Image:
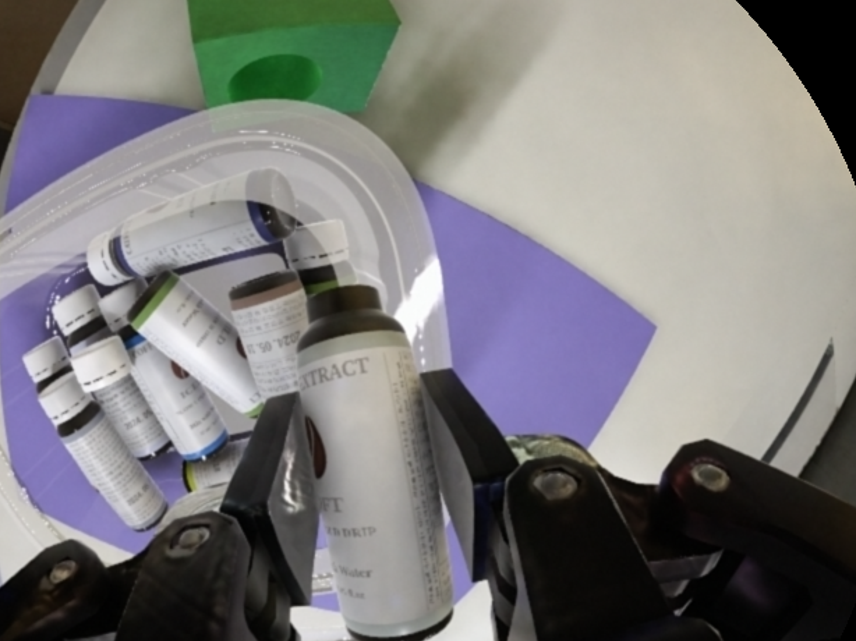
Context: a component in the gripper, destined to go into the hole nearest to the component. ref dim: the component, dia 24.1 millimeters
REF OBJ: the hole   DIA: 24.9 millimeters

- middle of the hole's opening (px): [274, 85]
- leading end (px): [342, 300]
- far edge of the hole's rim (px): [281, 109]
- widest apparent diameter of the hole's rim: 97 px
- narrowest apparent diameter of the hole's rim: 54 px
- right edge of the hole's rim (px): [322, 74]
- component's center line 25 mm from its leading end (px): [364, 417]
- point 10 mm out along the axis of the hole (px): [282, 113]
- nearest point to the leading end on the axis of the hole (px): [329, 305]
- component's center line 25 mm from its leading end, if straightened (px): [368, 414]
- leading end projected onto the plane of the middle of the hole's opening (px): [283, 73]
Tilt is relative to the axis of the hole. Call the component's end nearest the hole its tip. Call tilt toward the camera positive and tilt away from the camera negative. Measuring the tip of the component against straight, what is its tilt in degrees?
-14°
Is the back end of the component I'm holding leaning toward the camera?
Yes.
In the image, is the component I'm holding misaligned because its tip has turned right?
Yes
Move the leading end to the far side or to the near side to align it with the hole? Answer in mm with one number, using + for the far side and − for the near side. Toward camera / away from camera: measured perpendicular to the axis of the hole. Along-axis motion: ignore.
+4.3
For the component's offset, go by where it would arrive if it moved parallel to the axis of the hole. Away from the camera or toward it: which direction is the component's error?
Toward the camera.
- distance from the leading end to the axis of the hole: 5.1 mm
